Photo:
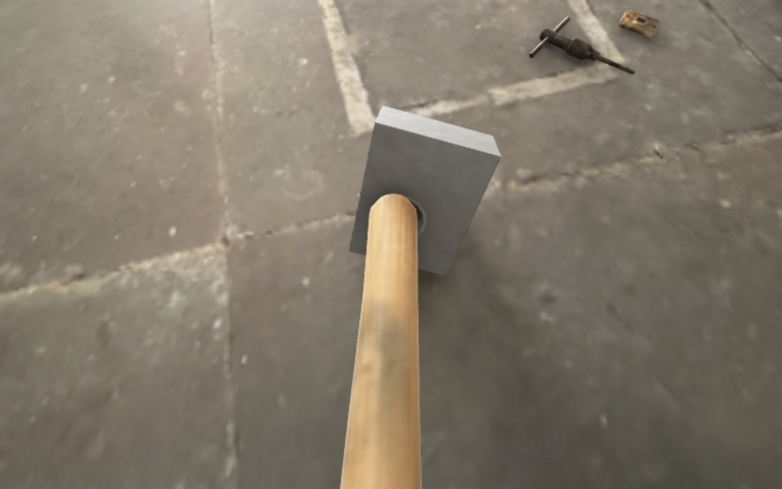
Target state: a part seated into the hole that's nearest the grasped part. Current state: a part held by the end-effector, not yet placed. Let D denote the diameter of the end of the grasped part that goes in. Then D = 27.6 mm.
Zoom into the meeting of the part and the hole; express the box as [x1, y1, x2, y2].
[280, 100, 540, 360]
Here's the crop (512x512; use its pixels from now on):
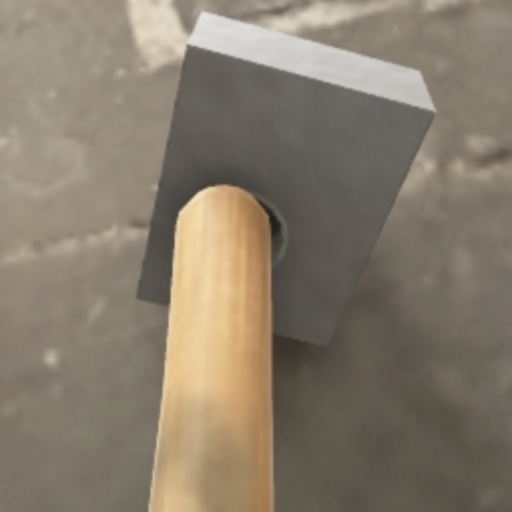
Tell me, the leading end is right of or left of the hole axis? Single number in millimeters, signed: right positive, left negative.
-4.2
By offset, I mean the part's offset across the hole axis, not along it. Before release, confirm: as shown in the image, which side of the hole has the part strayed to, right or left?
Left
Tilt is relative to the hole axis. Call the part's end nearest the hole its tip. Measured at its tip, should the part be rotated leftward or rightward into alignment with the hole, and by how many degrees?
Rightward, 7.5°
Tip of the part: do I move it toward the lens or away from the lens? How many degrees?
Away from the lens, 9.7°
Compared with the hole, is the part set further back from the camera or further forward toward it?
Further forward
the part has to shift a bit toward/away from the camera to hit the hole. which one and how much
away, 10.4 mm
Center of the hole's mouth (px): [232, 236]
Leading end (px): [223, 213]
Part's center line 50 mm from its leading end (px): [224, 344]
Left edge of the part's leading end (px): [185, 209]
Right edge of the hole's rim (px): [282, 245]
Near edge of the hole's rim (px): [240, 192]
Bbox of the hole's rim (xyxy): [183, 192, 282, 277]
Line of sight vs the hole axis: 33.0 degrees
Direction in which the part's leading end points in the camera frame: [0.00, -0.74, 0.67]
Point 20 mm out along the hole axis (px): [226, 273]
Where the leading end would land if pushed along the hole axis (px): [224, 206]
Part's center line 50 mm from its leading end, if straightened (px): [202, 317]
